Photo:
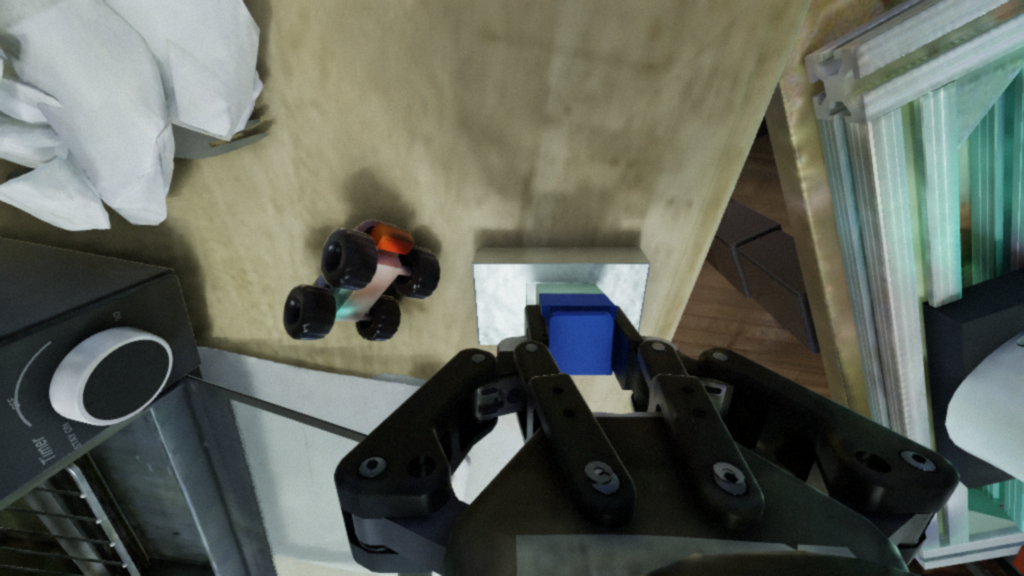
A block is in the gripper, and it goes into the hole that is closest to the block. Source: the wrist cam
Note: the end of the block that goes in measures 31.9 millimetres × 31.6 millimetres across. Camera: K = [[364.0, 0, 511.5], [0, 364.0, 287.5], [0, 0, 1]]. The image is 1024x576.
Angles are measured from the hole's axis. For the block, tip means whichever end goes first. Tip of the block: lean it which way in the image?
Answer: Right
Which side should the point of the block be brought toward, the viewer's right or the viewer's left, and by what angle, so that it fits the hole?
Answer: The viewer's right, 6°
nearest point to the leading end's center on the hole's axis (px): (556, 315)
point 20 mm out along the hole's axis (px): (557, 328)
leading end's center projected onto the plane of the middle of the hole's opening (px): (563, 305)
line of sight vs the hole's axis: 31°
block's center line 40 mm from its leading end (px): (579, 340)
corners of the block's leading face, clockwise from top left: (536, 283), (595, 283), (592, 340), (535, 340)
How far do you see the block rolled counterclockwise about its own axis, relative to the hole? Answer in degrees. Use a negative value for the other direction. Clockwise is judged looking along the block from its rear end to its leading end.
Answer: -1
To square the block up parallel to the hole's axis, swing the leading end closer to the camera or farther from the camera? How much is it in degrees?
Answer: closer, 13°
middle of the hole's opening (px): (555, 308)
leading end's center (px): (564, 312)
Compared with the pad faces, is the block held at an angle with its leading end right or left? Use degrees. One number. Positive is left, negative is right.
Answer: 0
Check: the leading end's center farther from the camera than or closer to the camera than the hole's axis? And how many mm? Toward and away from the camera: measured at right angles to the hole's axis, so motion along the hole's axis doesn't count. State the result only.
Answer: closer, 1.6 mm
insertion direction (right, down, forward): [0.05, -0.46, 0.88]
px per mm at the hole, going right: 1.8
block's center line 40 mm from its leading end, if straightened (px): (571, 360)
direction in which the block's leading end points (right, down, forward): [-0.01, -0.23, 0.97]
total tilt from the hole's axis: 15°
